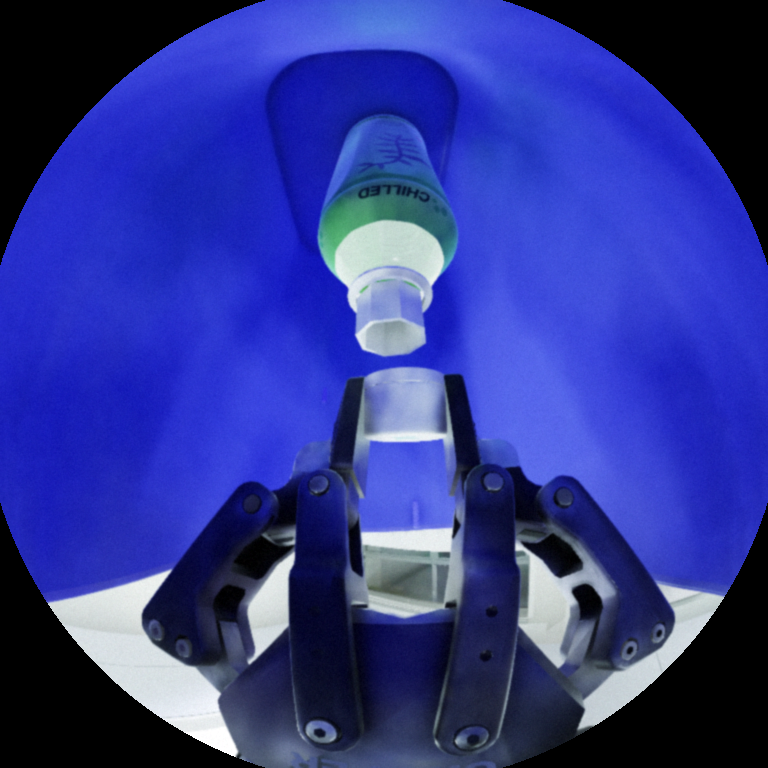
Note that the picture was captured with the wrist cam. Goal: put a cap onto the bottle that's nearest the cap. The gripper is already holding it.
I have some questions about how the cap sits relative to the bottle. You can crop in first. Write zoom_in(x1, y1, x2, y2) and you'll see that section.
zoom_in(270, 230, 490, 450)
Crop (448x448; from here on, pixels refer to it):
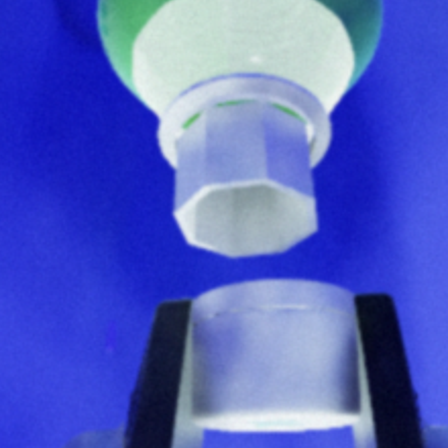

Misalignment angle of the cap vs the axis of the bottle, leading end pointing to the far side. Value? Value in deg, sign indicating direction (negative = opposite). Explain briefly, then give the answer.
If it were straight, the cap would be seen about 66° from end-on
It's seen about 72° from end-on
Its tail end leans 72 - 66 = 6° to the far side, so its leading end points to the near side
Answer: -6

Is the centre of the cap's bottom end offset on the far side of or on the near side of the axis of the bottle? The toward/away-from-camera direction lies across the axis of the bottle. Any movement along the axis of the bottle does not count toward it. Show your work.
Leading end at [274, 306], bottle at [248, 222]
Gap along the axis ≈ 10.9 mm
Pushed straight on, it lands at [272, 252]
Its miss has a component of 31.5 px to the far side
Scale that way ≈ 2.91 px/mm
Offset = 31.5 / 2.91 = 10.8 mm
Answer: far side

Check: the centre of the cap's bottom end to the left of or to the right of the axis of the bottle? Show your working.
Leading end at [274, 306], bottle at [248, 222]
Gap along the axis ≈ 10.9 mm
Pushed straight on, it lands at [272, 252]
Its miss has a component of 22.6 px right
Scale that way ≈ 5.65 px/mm
Offset = 22.6 / 5.65 = 4.0 mm
Answer: right

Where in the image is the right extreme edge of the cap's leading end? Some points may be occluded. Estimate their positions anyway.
[358, 304]

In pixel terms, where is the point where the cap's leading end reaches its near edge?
[275, 276]

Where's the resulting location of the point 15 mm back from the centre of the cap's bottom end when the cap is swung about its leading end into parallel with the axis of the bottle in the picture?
[278, 388]

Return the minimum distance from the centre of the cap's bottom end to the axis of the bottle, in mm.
11.5
